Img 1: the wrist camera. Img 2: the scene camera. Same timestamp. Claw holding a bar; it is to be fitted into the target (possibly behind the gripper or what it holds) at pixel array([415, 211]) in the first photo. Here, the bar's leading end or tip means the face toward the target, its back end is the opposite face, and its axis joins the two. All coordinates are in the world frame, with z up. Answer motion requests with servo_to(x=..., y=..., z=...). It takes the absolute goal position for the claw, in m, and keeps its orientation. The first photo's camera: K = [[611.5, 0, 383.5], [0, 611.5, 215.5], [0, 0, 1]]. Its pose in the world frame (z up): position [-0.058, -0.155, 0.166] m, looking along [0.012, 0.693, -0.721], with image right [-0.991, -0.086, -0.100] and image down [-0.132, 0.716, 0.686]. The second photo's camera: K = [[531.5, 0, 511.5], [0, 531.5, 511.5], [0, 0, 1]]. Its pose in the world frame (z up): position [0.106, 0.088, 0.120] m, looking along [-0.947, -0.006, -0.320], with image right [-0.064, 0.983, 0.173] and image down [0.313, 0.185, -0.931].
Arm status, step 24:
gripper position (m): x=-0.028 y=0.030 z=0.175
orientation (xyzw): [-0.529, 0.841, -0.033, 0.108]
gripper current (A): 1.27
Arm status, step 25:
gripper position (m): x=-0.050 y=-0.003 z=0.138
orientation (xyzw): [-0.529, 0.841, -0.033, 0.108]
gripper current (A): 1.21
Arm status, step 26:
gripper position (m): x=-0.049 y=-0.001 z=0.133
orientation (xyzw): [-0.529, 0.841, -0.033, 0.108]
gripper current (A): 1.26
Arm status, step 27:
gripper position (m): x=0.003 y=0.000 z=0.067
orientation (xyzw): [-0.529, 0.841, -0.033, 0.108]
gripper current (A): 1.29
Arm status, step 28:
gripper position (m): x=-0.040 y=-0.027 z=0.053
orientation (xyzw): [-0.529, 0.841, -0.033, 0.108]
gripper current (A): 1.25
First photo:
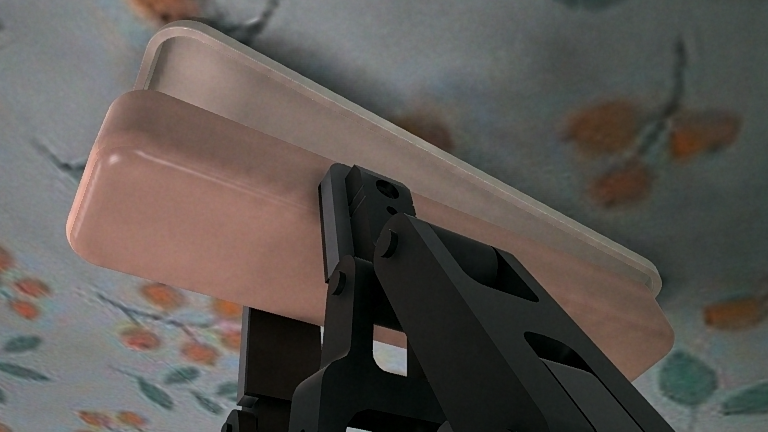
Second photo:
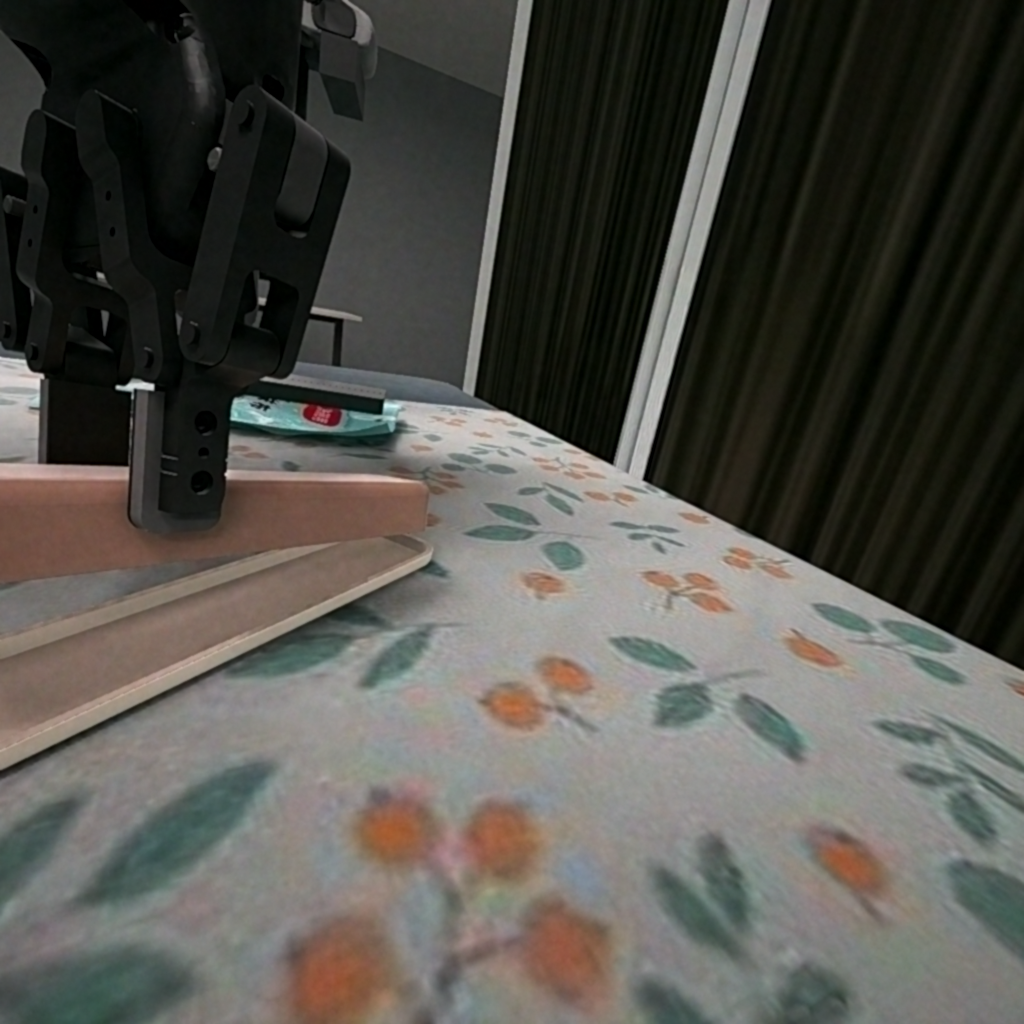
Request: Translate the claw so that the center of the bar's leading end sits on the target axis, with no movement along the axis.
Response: servo_to(x=-0.040, y=-0.024, z=0.053)
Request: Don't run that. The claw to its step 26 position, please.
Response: servo_to(x=-0.049, y=-0.001, z=0.133)
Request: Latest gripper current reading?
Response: 1.25 A
